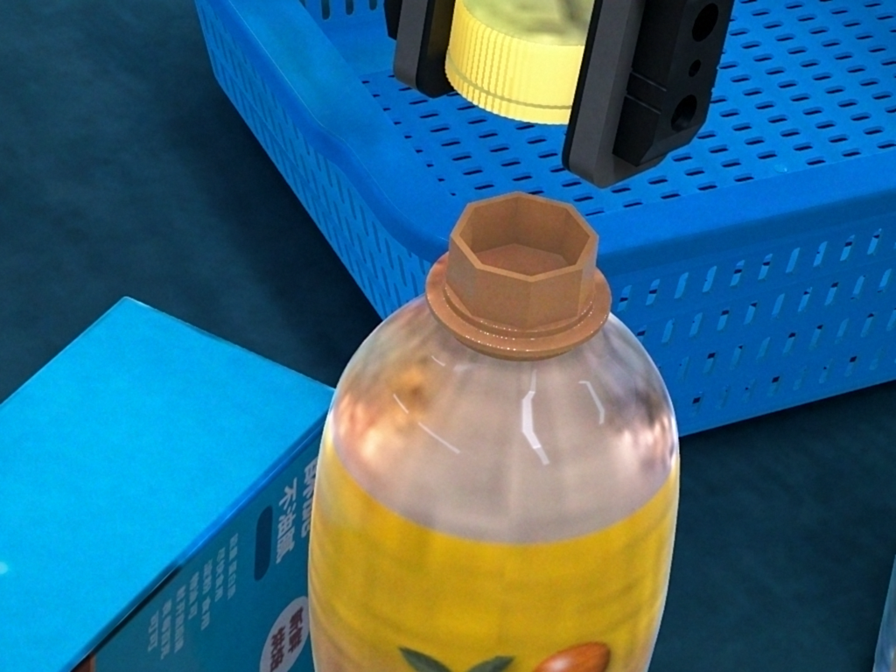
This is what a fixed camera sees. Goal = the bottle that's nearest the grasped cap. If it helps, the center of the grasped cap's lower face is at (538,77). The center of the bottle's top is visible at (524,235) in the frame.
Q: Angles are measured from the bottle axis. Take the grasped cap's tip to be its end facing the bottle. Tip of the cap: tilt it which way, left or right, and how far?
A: 2.1° to the right

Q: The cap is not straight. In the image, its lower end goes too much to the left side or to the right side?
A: left

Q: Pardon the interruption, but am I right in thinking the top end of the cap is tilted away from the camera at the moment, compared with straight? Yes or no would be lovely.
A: Yes
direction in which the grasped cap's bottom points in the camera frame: [-0.10, 0.83, 0.55]
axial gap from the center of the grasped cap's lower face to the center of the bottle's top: 31.9 mm
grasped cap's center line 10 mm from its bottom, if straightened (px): (543,25)
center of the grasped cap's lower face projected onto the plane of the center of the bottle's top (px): (523,234)
